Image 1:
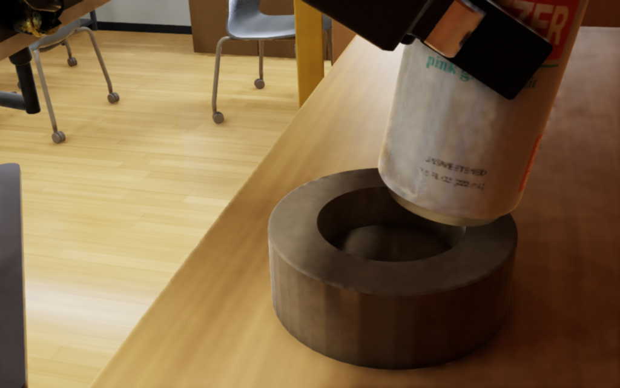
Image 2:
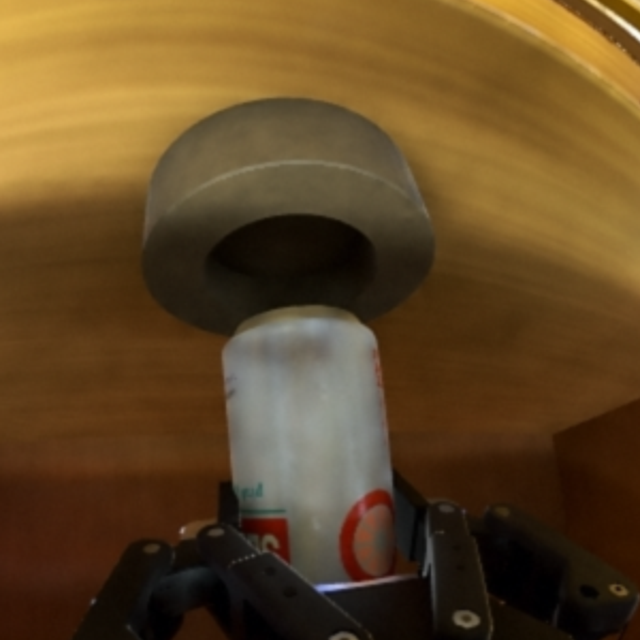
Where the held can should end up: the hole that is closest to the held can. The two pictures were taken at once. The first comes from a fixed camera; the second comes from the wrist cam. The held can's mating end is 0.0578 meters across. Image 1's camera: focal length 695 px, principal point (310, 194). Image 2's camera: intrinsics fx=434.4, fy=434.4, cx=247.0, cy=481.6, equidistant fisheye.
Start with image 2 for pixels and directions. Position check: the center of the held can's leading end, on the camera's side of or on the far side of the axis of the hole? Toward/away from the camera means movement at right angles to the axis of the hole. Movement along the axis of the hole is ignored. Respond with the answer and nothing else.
far side
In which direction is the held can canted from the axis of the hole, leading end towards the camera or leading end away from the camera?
towards
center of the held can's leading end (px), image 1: (443, 197)
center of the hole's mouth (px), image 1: (390, 220)
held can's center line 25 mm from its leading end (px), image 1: (459, 141)
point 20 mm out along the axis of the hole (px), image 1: (392, 177)
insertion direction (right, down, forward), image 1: [0.03, 0.88, 0.47]
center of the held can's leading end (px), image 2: (296, 327)
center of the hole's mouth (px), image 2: (291, 274)
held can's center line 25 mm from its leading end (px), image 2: (303, 391)
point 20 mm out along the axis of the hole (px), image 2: (297, 322)
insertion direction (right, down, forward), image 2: [-0.06, -0.98, 0.17]
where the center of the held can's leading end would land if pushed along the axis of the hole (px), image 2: (294, 305)
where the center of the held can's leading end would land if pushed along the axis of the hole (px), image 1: (441, 218)
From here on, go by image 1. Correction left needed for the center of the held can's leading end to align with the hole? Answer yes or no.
yes
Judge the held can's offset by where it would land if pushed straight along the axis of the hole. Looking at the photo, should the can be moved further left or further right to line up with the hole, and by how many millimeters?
Further left, 21 mm
